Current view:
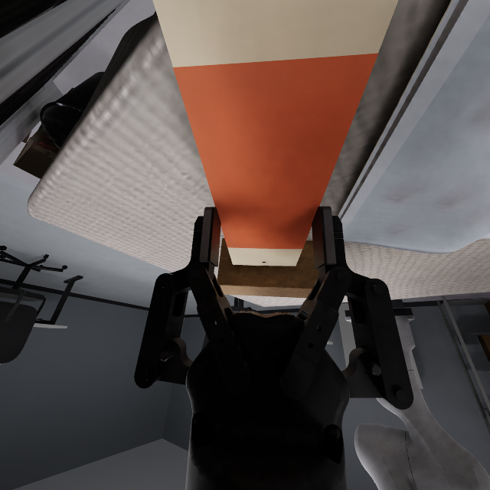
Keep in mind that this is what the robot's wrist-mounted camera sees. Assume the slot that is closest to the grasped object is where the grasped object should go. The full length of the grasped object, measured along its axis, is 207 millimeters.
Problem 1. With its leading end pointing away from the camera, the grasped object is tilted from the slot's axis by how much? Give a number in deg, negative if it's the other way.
-1.8
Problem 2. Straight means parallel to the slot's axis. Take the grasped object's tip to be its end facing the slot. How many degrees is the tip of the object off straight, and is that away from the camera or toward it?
1.8°, toward the camera
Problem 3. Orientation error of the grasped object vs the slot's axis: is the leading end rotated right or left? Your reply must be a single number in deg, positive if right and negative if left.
2.1
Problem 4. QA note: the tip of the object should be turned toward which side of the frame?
Left
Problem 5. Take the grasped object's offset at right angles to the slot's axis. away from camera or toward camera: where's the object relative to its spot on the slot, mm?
toward camera, 7.6 mm
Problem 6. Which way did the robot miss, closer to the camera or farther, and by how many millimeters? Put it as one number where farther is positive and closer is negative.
-7.6 mm
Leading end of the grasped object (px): [263, 265]
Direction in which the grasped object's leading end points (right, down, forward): [0.07, 0.50, 0.86]
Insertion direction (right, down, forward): [0.04, 0.47, 0.88]
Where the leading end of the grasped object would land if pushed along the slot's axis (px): [263, 270]
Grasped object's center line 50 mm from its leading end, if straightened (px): [266, 243]
